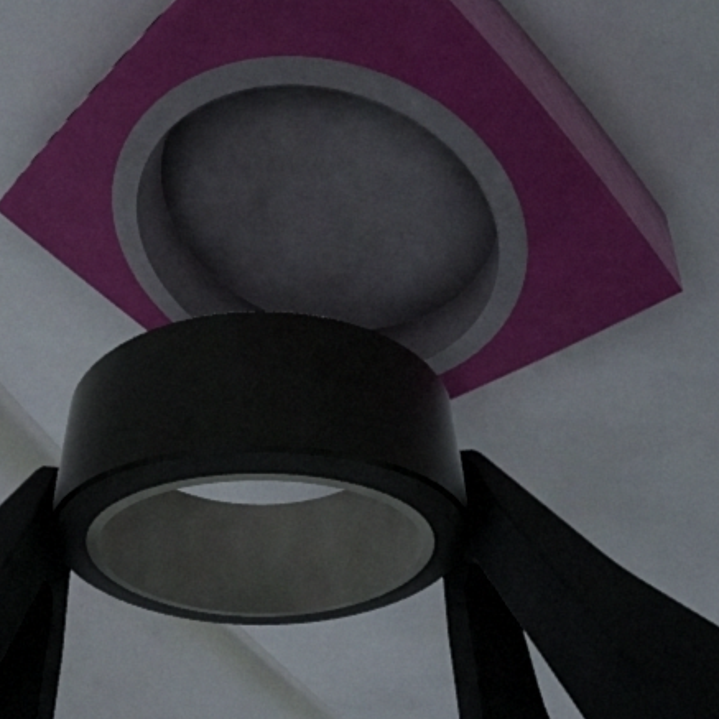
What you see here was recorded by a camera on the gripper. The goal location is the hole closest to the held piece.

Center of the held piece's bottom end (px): (260, 436)
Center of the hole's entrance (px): (311, 250)
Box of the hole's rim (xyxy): [136, 84, 498, 375]
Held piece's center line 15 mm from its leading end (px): (260, 537)
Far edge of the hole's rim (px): (276, 364)
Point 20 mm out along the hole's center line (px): (279, 352)
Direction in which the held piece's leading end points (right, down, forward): [0.02, -0.73, 0.69]
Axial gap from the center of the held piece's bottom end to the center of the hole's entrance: 24.6 mm
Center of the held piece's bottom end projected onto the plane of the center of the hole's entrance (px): (300, 309)
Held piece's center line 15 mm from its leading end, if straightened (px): (229, 531)

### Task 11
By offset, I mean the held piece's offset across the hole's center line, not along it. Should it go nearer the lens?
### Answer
Yes

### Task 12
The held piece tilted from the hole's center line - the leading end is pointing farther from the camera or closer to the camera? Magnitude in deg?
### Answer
0°

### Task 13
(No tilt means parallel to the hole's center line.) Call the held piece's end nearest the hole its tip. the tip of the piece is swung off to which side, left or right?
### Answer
left

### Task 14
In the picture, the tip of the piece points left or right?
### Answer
left
